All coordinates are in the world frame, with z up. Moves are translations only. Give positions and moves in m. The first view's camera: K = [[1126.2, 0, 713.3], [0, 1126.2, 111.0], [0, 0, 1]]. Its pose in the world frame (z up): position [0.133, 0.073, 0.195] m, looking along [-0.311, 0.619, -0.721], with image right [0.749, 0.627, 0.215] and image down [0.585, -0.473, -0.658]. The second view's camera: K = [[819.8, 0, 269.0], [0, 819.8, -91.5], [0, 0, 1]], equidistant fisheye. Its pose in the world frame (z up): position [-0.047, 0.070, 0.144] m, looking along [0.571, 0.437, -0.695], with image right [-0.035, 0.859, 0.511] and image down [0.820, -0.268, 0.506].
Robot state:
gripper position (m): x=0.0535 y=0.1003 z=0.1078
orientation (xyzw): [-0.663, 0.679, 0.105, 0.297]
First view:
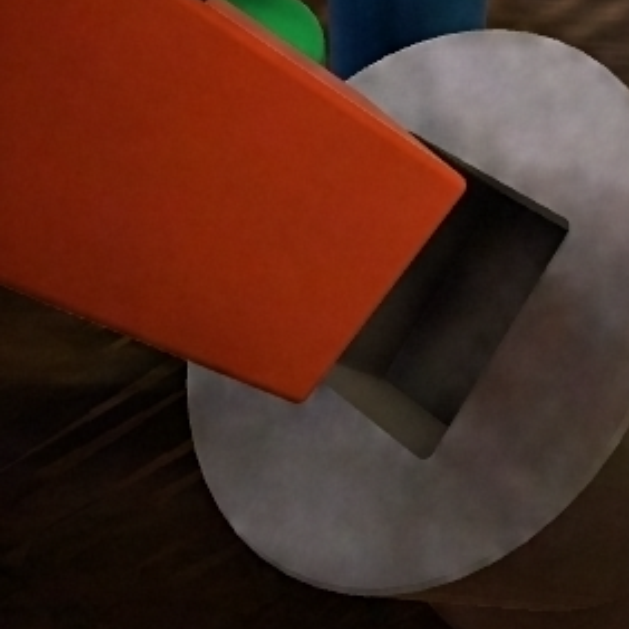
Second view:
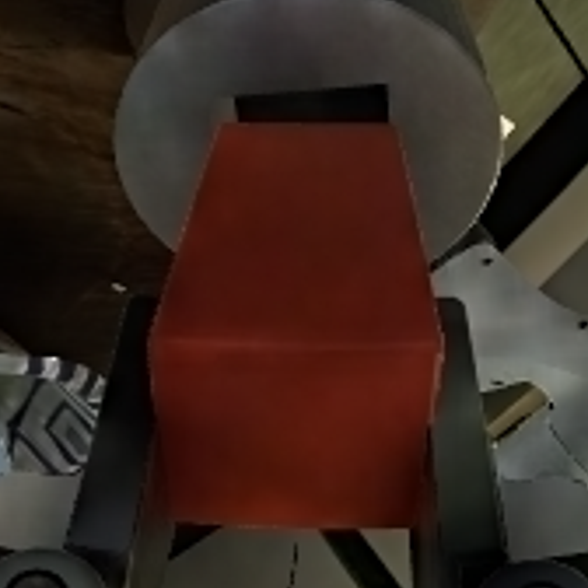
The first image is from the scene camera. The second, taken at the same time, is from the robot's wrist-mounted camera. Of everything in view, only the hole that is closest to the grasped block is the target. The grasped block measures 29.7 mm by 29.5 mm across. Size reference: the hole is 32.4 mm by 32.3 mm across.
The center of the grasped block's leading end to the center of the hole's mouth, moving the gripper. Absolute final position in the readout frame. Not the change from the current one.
x=0.0590 y=0.1072 z=0.0978
